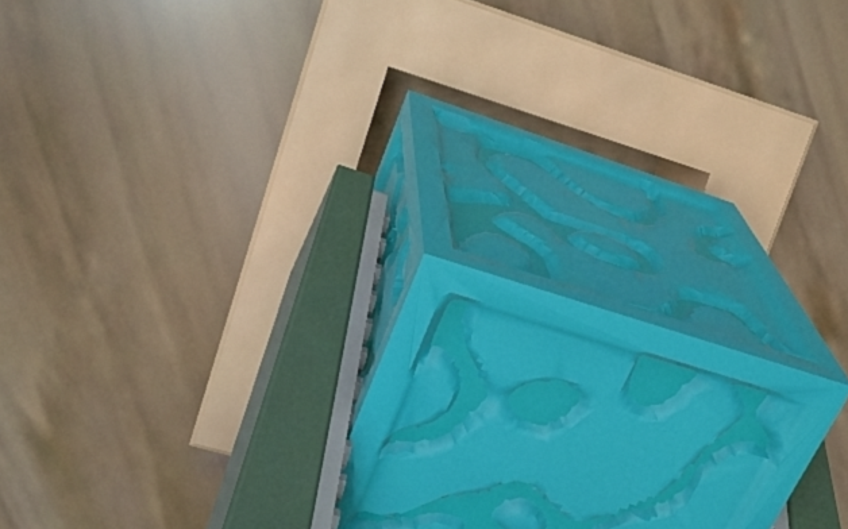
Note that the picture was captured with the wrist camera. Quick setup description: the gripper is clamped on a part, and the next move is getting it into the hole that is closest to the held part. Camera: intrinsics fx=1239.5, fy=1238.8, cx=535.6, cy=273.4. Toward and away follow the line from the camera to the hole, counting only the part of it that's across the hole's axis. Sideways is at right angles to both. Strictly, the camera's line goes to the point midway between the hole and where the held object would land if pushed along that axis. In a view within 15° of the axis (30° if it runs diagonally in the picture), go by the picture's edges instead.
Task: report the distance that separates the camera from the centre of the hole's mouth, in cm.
19.4 cm

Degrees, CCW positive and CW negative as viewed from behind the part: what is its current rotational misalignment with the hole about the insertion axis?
-2°

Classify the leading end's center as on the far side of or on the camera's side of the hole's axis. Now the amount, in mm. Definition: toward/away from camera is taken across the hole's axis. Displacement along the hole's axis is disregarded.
0.0 mm

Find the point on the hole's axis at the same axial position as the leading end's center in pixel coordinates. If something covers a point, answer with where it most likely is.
[508, 299]

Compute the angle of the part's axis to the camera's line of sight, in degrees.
29 deg

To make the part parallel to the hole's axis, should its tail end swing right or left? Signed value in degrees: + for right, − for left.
7

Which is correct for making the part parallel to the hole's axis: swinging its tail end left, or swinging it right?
right

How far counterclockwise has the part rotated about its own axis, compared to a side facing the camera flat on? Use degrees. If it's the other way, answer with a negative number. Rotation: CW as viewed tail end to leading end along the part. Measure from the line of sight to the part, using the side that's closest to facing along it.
-33

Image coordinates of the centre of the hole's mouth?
[499, 282]

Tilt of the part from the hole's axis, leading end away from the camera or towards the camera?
towards

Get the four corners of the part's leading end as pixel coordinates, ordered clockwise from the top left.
[408, 89], [733, 203], [596, 472], [294, 390]

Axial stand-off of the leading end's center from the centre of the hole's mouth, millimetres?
11.3 mm

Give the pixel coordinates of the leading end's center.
[510, 298]

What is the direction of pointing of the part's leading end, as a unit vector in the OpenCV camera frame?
[-0.12, -0.45, 0.88]
